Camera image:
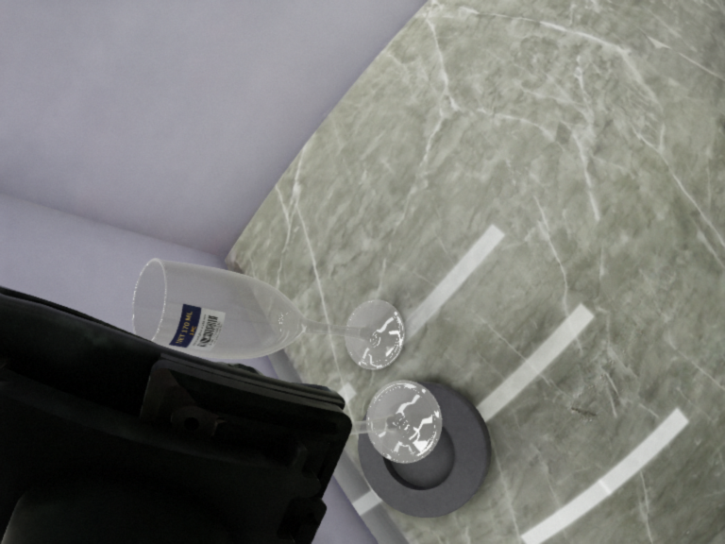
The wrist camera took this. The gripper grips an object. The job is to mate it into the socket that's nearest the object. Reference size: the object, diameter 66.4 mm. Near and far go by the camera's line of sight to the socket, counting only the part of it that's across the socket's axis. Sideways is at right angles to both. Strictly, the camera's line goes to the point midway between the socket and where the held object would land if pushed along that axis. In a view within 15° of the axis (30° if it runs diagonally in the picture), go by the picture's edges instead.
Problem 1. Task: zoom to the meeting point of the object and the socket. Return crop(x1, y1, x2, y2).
crop(290, 324, 510, 544)
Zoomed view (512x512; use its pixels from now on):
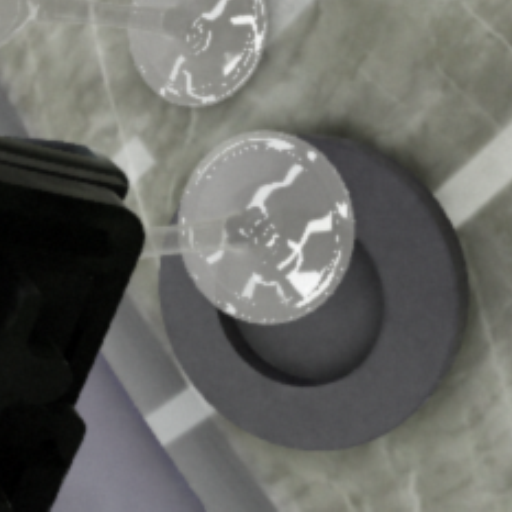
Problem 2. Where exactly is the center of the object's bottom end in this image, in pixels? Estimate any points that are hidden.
(263, 227)
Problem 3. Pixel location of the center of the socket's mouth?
(295, 299)
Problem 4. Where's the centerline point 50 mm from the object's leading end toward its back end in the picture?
(181, 238)
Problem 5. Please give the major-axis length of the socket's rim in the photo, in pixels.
182 px
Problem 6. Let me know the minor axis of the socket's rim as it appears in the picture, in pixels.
165 px
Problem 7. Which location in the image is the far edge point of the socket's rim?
(221, 325)
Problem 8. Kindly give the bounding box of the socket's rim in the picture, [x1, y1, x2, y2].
[214, 208, 384, 386]
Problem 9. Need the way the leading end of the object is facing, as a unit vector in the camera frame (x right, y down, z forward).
[0.56, 0.27, 0.78]
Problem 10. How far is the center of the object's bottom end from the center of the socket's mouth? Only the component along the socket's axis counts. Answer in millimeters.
22.6 mm
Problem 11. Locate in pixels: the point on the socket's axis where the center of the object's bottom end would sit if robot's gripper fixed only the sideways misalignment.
(265, 313)
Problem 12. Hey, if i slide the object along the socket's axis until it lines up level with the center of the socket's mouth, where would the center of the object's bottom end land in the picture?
(294, 218)
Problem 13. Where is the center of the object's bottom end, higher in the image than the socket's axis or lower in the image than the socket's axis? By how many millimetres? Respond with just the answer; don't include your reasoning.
higher, 28.1 mm
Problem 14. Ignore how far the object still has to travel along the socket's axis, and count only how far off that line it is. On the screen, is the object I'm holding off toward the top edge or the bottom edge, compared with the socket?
top
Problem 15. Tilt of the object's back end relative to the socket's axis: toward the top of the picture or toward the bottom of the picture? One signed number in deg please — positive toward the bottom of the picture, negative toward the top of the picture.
-4
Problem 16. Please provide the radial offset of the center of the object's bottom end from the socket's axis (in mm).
30.3 mm
